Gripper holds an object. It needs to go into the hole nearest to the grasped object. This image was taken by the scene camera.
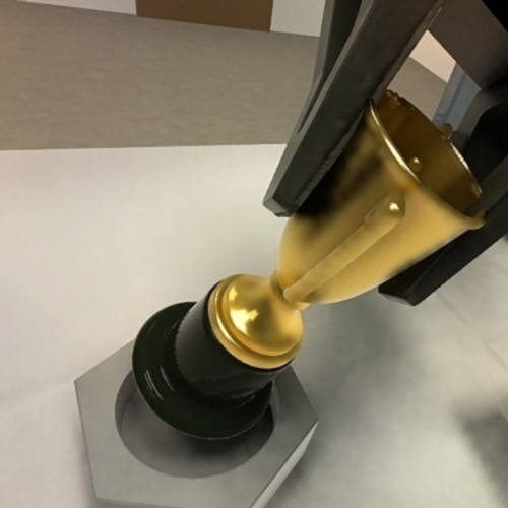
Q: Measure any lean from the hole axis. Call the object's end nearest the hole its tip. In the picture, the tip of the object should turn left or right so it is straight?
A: right
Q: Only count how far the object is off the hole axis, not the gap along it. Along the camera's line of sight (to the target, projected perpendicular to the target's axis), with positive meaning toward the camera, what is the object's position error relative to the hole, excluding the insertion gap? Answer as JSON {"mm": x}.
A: {"mm": -5.9}
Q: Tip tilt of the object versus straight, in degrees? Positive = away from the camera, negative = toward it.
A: +8°
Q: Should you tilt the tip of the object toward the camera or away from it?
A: toward
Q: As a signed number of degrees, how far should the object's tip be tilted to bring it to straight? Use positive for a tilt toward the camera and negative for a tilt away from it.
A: +8°
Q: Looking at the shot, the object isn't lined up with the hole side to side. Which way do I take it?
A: Left
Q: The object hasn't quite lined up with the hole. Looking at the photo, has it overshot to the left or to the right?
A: It has overshot to the right.
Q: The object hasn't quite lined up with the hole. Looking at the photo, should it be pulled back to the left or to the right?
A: It should be pulled back to the left.
